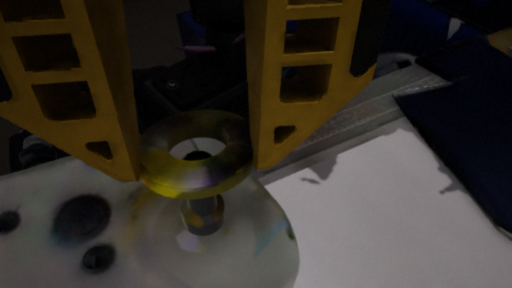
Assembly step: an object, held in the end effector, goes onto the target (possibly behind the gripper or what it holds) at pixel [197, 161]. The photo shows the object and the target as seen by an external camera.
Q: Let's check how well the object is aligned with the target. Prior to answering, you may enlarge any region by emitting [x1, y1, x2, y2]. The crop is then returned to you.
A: [110, 80, 300, 270]
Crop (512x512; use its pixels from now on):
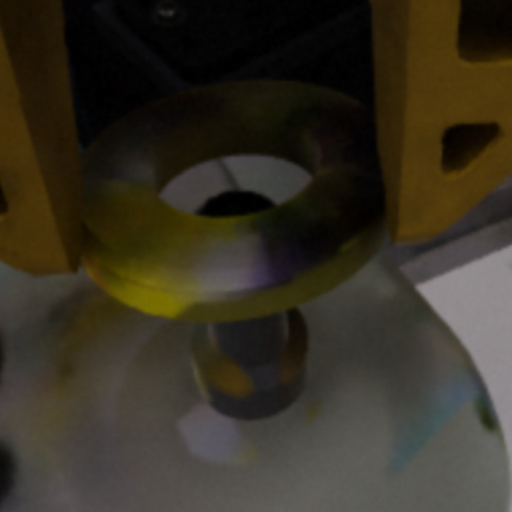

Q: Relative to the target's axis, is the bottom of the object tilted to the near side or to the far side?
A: Near side

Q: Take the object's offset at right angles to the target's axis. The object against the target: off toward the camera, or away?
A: toward the camera

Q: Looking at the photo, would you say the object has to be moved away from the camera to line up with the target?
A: Yes

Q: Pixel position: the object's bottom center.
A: (242, 206)

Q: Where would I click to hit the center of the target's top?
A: (236, 220)

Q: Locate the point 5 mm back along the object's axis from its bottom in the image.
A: (239, 168)

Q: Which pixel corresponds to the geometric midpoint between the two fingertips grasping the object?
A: (236, 242)

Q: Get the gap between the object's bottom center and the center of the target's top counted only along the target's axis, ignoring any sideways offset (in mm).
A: 8.7 mm

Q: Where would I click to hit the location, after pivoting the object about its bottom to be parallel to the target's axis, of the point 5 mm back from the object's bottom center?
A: (240, 175)

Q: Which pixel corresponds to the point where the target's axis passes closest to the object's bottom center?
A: (231, 169)

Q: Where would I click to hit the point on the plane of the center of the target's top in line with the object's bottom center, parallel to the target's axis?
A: (247, 256)
